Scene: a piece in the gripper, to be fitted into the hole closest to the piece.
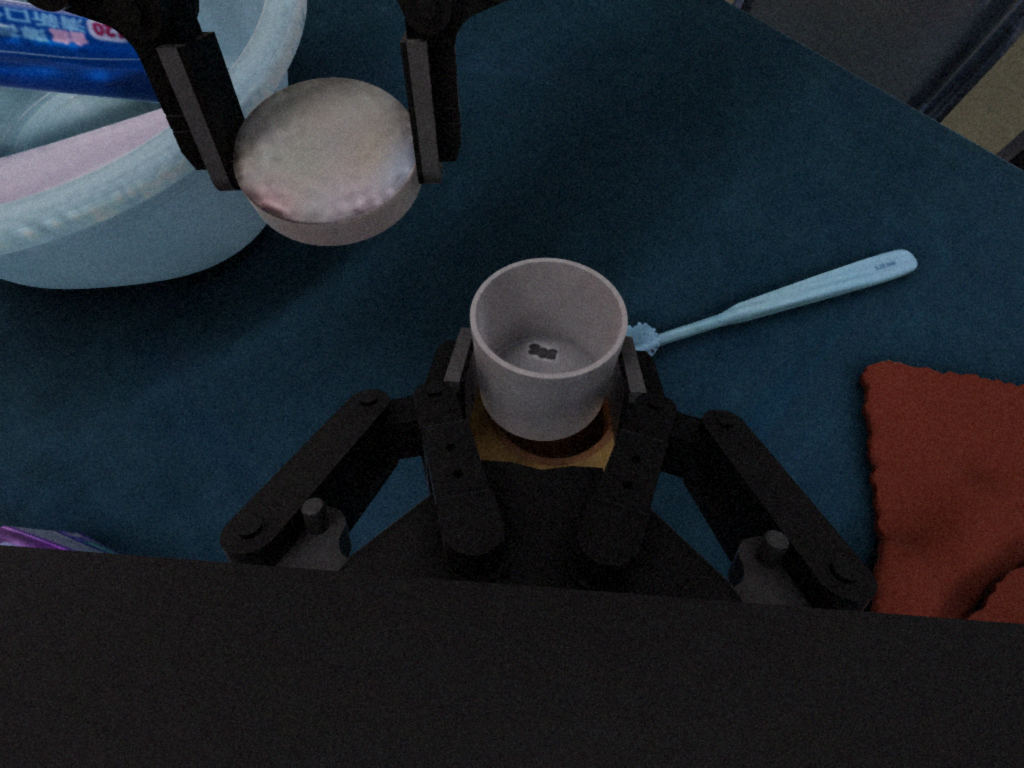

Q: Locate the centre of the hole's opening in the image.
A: (553, 397)
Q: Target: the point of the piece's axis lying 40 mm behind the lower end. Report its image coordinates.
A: (547, 322)
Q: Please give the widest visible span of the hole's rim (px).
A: 125 px
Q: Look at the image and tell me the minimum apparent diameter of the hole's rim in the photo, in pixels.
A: 116 px
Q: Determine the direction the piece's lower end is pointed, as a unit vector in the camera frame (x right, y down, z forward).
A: [0.00, 0.54, 0.84]
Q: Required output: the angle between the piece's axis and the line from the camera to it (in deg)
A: 33 degrees
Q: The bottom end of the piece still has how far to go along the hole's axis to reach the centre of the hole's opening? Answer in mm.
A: 8.1 mm
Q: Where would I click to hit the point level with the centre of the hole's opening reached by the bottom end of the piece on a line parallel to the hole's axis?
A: (540, 394)
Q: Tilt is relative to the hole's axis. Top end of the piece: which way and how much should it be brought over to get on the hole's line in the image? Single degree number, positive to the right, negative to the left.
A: 3°
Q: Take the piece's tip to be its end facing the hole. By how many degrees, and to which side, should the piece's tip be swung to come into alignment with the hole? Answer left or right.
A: 3 degrees, left
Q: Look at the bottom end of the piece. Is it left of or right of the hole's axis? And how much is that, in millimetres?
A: left, 5.4 mm
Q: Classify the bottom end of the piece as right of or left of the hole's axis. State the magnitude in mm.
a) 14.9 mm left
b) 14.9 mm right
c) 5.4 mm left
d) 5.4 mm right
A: c
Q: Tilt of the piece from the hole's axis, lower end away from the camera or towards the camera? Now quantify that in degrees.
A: towards, 11 degrees
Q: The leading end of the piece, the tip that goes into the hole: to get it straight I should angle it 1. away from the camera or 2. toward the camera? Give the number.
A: 1
